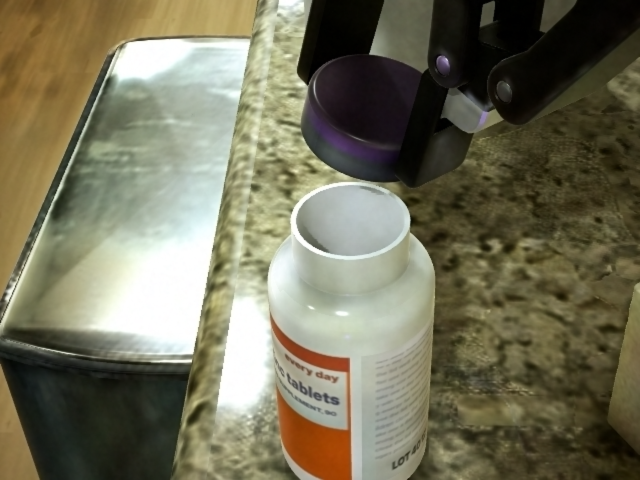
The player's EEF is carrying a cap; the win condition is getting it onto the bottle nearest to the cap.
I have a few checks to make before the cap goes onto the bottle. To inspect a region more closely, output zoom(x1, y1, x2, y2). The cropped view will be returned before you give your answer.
zoom(210, 40, 470, 300)
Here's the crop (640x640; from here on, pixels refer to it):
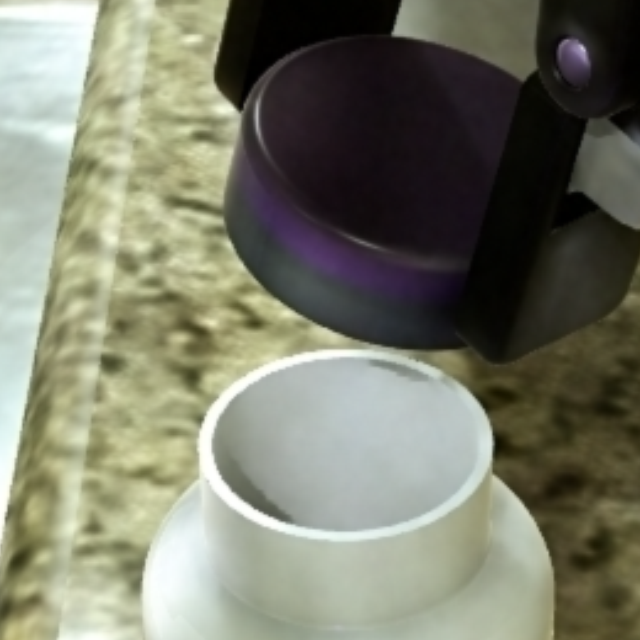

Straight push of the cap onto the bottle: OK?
Not yet. Tilt the cap's rear end 12.2° to the left and 4.8° away from the viewer, pivoting on its leading end. Shift the cap 6 mm to the left and 13 mm toward the viewer. Then guide it straight on.

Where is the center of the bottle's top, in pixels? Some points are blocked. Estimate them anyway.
(345, 441)

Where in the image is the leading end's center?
(392, 232)

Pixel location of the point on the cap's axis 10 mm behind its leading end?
(411, 165)

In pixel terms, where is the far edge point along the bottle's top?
(345, 348)

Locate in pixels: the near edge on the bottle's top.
(345, 542)

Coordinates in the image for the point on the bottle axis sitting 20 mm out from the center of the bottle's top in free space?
(343, 303)

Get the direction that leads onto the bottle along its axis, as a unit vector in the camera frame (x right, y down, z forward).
[0.03, 0.75, 0.66]

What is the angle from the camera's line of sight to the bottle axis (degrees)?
49.5°

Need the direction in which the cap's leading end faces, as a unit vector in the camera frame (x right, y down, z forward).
[-0.18, 0.68, 0.72]

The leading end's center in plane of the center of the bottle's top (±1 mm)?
No

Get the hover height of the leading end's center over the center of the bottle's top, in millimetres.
20 mm

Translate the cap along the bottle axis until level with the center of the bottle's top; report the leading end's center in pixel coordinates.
(392, 367)

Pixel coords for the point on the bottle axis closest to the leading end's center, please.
(343, 305)
